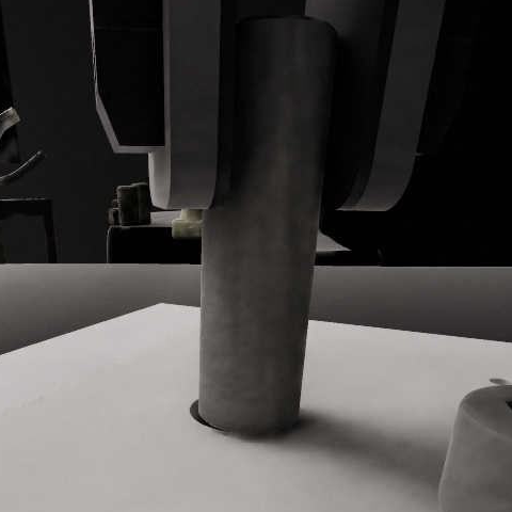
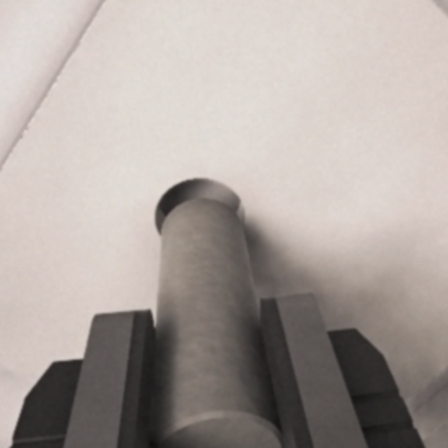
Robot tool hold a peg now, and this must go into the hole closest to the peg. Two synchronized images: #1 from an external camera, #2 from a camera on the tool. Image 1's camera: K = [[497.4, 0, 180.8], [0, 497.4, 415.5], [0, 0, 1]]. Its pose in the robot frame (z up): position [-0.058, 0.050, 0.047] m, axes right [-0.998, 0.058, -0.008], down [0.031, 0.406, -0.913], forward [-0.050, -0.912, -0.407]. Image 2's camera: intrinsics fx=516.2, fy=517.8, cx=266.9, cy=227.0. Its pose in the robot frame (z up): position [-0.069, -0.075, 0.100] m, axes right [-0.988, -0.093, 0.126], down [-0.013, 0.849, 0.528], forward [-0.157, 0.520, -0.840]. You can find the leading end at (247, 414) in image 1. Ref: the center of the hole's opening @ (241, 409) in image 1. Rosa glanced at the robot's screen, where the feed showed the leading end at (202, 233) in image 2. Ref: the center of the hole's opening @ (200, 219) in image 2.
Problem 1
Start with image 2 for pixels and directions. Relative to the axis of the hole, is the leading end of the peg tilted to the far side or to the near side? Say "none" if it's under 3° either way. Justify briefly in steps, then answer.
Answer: If it were straight, the peg would be seen about 33° from end-on
It's seen about 31° from end-on
Its tail end leans 33 - 31 = 2° to the near side, so its leading end points to the far side
=> none
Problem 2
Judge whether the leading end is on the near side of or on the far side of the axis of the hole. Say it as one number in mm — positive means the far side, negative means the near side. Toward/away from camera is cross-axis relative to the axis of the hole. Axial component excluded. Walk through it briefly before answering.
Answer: Image 2: leading end at (202, 233), hole at (200, 219)
Image 1: leading end at (247, 414), hole at (241, 409)
Let g be the gap along the axis, d the offset away from image 2's camera, and s the offset to the right in image 2
s ≈ 0.3 mm
In image 2 it looks 2.7 mm out along the axis: 0.51 g + 0.86 d = 2.7
In image 1 it looks -0.7 mm out along the axis: 0.92 g - 0.38 d + 0.1 s = -0.7
Solving: g = 0.4 mm, d = 2.9 mm
=> 2.9
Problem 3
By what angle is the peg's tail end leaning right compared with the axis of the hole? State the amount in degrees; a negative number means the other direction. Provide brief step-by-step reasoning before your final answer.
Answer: Leading end at (202, 233)
30 mm back along its center line: (209, 342)
If it were straight, that would be at (207, 345)
The difference has a component of 3.1 px right
At about 7.03 px/mm, that's 3.1 / 7.03 = 0.4 mm
Its tail end leans asin(0.4 / 30) = 1° that way, so its leading end points left
=> 1
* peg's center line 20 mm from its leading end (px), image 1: (255, 284)
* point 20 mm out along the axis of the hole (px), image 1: (247, 284)
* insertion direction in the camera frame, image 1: [0.01, 0.91, 0.41]
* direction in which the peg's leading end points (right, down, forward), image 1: [0.00, 0.92, 0.39]
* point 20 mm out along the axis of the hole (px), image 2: (202, 284)
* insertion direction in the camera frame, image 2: [-0.13, -0.53, 0.84]
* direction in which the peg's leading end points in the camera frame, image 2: [-0.14, -0.51, 0.85]
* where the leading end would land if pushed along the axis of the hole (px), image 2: (202, 232)
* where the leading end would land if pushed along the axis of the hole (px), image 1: (247, 416)
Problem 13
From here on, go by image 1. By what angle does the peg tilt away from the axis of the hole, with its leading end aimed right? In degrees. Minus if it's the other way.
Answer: -1
